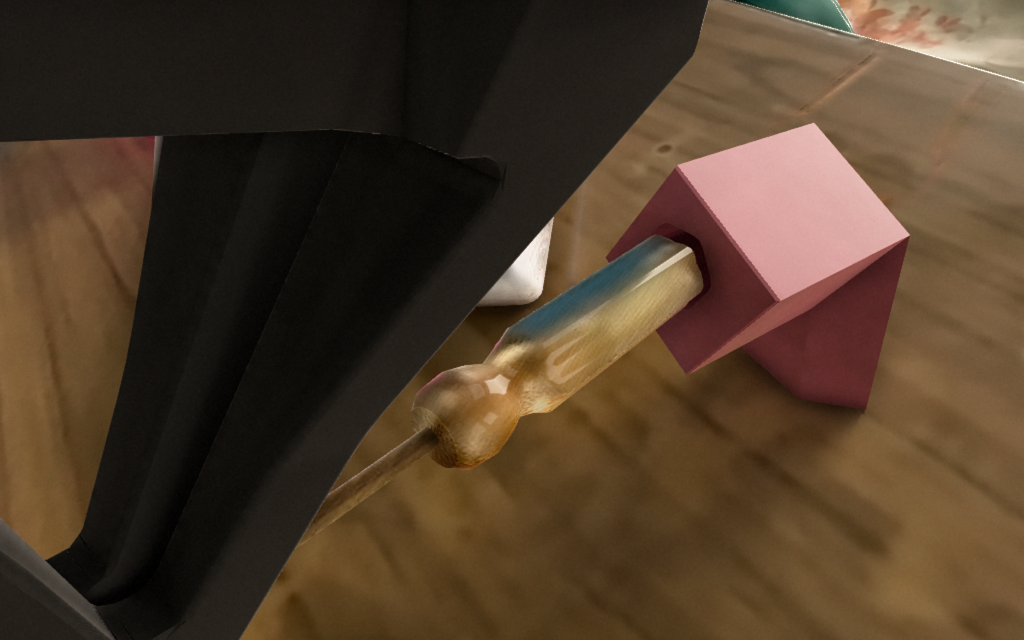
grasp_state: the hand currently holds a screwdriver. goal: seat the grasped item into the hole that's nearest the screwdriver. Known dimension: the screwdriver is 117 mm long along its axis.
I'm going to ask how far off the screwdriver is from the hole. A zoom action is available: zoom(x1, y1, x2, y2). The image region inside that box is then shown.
zoom(410, 80, 780, 450)
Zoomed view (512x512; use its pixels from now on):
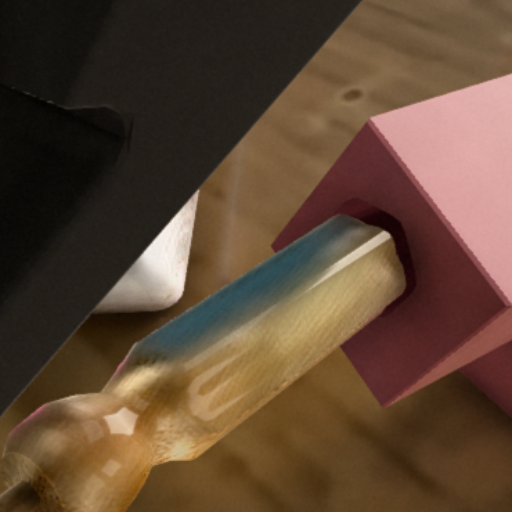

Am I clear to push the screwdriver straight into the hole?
No. Swing the screwdriver's rear end 9° toward the top of the picture and 6° further from the camera, pivoting on its leading end. Move the screwdriver 2.1 mm further from the camera. Then push it straight in.

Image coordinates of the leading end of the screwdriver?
(370, 256)

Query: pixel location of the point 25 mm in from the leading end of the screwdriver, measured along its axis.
(244, 345)

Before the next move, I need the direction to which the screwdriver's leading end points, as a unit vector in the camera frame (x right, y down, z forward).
[0.68, -0.43, 0.59]

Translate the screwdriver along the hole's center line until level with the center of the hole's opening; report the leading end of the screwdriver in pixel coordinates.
(378, 252)

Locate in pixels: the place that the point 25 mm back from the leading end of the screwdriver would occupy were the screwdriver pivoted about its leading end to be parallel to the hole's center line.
(216, 319)
